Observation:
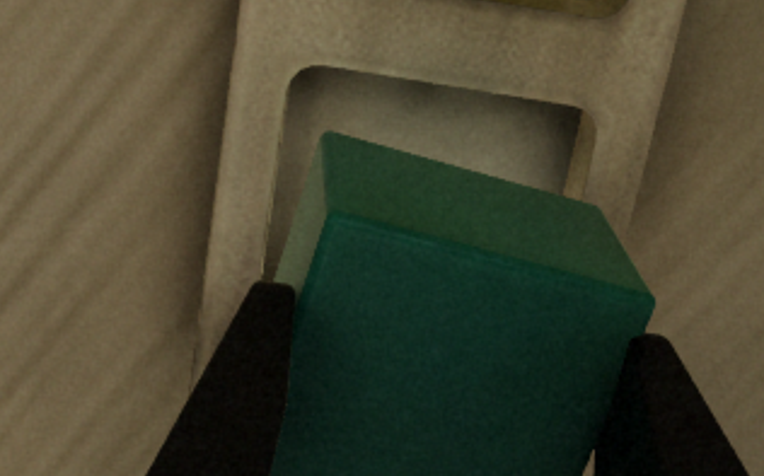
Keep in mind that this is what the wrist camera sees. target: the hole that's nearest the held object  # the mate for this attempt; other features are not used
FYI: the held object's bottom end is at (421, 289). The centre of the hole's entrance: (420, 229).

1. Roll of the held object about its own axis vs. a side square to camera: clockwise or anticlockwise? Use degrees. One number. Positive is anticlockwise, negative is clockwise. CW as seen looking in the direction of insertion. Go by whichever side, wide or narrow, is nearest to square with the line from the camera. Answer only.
-30
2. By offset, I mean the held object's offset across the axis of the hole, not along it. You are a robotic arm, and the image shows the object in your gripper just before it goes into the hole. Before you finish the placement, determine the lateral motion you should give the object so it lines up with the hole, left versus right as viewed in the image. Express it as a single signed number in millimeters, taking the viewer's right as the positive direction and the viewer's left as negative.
+0.6 mm
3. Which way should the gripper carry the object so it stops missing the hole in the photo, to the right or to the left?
It should carry it to the right.
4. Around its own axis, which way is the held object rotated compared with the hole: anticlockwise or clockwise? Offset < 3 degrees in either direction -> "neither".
Clockwise
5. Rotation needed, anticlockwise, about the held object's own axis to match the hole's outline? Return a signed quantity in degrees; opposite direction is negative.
8
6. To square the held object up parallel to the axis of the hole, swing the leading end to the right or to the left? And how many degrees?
Right, 4 degrees
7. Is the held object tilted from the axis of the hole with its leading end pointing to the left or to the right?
Left
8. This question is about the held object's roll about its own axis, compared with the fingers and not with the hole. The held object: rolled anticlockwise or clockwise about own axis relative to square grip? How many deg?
Clockwise, 8 degrees
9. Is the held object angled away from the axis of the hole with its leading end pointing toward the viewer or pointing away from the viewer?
Toward
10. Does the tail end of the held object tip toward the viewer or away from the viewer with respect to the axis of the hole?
Away
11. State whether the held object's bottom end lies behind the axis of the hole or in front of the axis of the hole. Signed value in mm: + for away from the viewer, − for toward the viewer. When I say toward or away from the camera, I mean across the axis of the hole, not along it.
-0.1
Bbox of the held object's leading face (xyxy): [243, 125, 603, 436]
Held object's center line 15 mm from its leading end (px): (435, 352)
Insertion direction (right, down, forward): [-0.03, -0.33, 0.94]
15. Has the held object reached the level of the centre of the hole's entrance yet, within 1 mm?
No
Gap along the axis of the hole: 19.3 mm
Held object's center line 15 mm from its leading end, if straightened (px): (425, 347)
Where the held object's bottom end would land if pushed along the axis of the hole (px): (416, 229)
